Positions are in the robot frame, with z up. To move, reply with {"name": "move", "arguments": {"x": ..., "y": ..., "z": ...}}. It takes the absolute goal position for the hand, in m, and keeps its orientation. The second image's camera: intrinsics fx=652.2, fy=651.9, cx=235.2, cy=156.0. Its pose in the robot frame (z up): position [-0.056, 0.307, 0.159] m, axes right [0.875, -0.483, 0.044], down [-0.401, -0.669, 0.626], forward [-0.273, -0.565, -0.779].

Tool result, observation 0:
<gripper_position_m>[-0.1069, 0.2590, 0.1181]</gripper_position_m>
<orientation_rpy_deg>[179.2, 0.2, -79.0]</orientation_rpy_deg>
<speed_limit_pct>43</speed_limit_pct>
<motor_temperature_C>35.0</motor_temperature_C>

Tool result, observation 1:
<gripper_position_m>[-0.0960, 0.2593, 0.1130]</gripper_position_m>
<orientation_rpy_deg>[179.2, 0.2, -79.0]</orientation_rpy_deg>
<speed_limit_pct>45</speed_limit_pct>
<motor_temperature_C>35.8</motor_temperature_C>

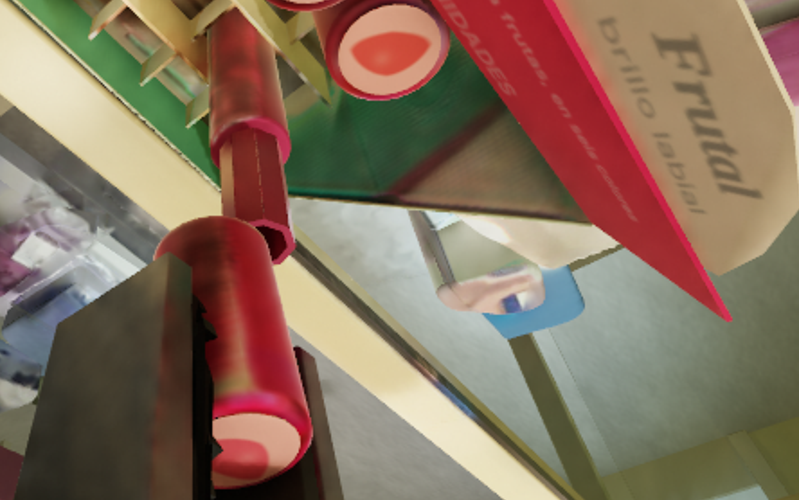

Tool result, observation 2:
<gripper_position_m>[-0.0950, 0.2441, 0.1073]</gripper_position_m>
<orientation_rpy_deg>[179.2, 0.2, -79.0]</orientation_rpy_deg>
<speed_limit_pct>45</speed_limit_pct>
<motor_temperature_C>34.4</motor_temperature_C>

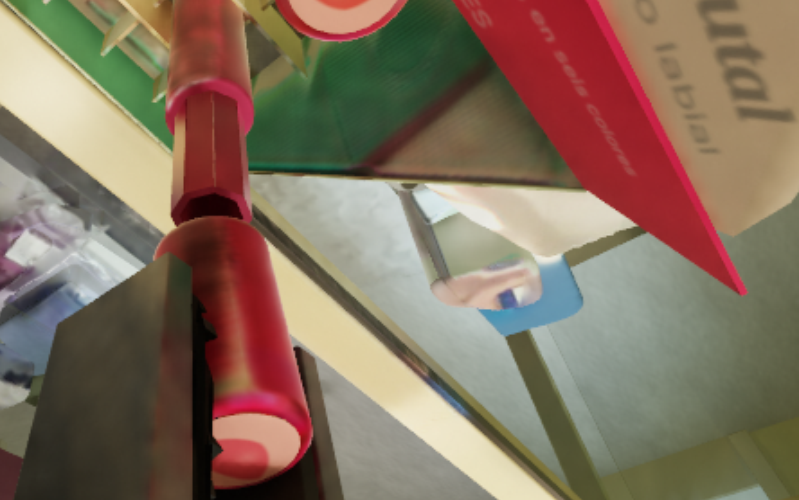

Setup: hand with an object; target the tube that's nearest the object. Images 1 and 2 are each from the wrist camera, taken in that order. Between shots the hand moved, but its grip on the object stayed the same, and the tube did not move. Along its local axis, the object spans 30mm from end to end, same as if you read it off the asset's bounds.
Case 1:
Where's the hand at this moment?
[-0.0950, 0.2441, 0.1073]
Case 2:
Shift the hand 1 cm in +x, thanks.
{"name": "move", "arguments": {"x": -0.0850, "y": 0.2441, "z": 0.1073}}
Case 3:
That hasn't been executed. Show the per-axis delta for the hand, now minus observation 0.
[0.0119, -0.0149, -0.0108]
